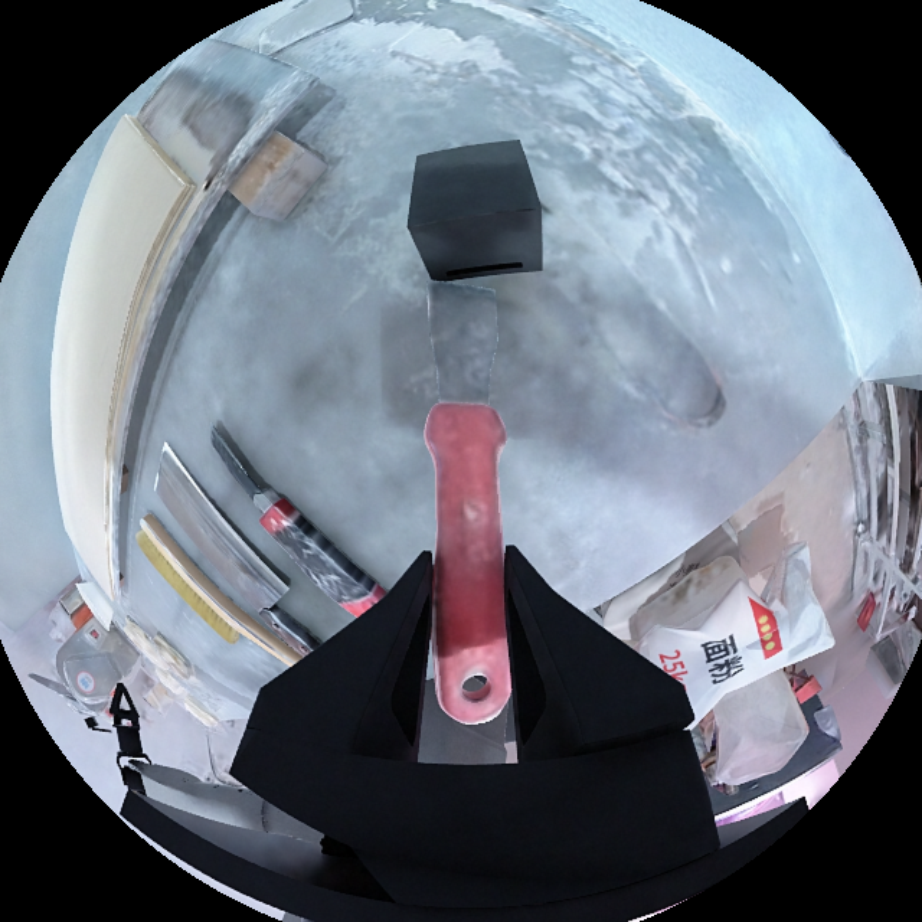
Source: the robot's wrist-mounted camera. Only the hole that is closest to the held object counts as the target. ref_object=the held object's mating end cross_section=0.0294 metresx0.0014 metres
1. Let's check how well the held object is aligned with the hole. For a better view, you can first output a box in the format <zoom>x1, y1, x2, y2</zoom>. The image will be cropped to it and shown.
<zoom>260, 180, 630, 550</zoom>
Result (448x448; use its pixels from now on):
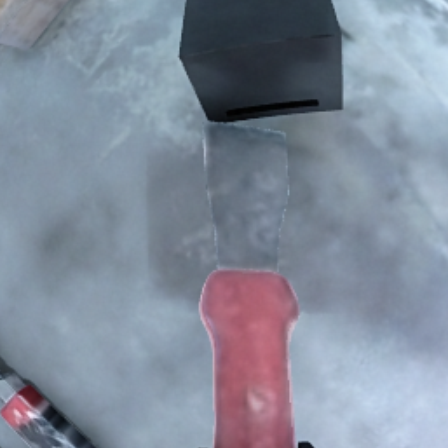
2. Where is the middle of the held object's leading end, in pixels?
(244, 125)
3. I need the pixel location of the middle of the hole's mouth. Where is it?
(271, 107)
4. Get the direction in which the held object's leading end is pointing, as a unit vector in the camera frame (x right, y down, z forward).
[-0.03, -0.99, 0.15]
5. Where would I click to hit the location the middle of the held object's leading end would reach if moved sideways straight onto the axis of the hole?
(272, 113)
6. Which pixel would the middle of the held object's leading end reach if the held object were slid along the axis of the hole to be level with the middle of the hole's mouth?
(244, 119)
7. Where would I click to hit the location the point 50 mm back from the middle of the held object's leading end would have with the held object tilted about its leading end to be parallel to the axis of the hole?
(248, 257)
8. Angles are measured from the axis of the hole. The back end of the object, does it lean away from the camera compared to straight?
Yes
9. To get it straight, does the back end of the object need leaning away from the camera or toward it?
Toward the camera
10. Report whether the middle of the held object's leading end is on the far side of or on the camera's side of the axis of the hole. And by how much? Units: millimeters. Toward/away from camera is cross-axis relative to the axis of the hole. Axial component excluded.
far side, 6 mm
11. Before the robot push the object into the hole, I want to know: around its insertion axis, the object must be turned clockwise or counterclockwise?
Counterclockwise
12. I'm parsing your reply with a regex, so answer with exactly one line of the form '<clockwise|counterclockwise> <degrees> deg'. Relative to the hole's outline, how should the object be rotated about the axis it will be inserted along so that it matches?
counterclockwise 26 deg
